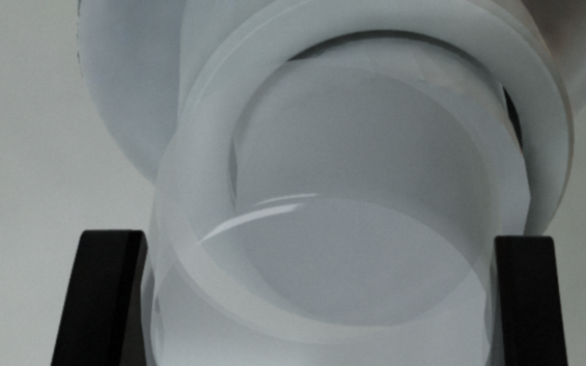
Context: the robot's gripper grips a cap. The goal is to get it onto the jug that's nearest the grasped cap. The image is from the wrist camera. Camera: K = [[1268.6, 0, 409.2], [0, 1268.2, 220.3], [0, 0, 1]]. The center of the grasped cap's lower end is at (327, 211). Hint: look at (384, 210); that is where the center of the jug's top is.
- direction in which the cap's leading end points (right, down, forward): [-0.02, -0.59, 0.81]
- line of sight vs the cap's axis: 36°
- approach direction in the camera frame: [-0.09, -0.54, 0.84]
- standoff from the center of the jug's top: 3.5 mm
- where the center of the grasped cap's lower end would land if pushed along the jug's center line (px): (326, 197)
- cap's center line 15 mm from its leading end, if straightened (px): (331, 277)
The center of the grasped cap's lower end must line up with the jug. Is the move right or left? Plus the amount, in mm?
7.5 mm right
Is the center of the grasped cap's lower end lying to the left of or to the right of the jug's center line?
left
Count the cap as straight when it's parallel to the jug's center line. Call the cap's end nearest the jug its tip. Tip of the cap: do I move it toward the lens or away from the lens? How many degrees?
Away from the lens, 3°
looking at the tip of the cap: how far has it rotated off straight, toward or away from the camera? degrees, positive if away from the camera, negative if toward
-3°
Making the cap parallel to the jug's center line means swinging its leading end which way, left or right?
left
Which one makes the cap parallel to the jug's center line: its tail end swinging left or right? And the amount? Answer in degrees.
4° right
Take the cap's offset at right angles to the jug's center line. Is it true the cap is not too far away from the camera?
Yes
